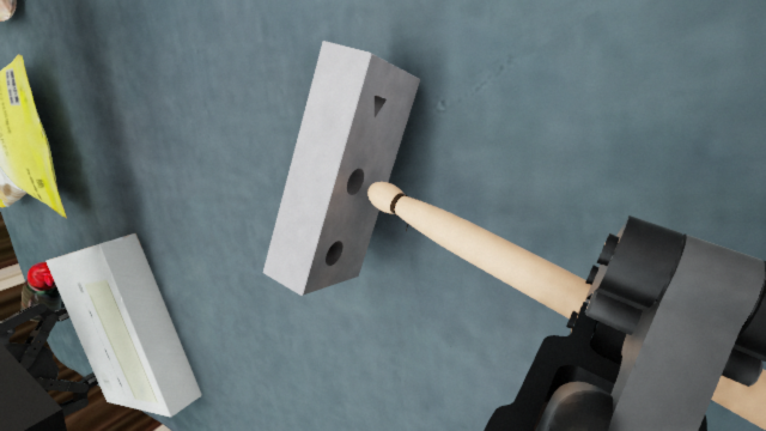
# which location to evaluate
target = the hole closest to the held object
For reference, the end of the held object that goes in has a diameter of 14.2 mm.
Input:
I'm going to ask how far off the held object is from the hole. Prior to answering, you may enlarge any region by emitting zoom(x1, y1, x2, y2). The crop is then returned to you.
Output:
zoom(310, 90, 480, 260)
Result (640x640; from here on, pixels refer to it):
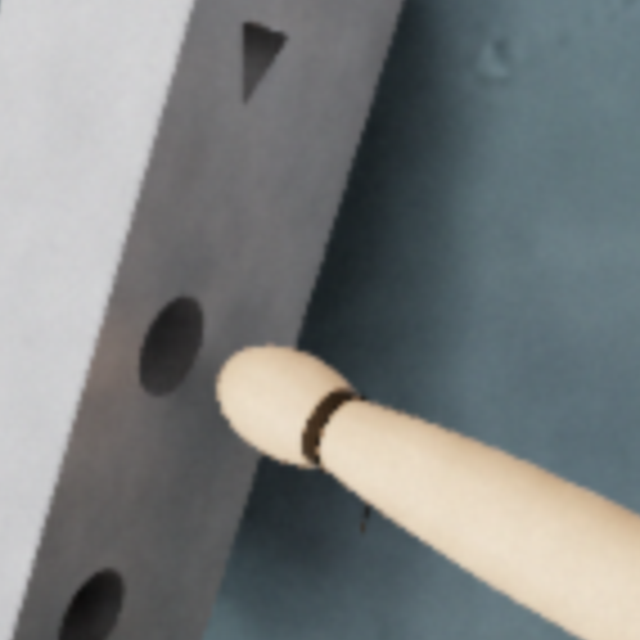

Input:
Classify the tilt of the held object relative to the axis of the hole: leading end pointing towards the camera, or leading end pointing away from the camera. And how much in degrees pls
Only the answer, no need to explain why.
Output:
10.1° away

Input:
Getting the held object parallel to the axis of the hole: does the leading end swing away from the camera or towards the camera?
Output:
Towards

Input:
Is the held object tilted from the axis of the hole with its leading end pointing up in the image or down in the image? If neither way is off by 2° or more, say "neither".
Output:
Up

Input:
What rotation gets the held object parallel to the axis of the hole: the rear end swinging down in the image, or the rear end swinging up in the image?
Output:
Up
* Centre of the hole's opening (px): [172, 346]
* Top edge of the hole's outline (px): [192, 296]
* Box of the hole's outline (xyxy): [139, 295, 203, 396]
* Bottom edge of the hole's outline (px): [151, 396]
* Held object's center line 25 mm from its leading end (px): [362, 444]
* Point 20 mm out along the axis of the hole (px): [288, 394]
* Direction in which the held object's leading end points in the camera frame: [-0.71, -0.41, 0.58]
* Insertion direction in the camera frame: [-0.83, -0.36, 0.43]

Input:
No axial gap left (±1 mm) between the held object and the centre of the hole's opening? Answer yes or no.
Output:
No
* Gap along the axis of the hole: 11.7 mm
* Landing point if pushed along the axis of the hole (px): [161, 345]
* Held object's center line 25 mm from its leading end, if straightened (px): [383, 437]
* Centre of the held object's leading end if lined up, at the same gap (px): [238, 374]
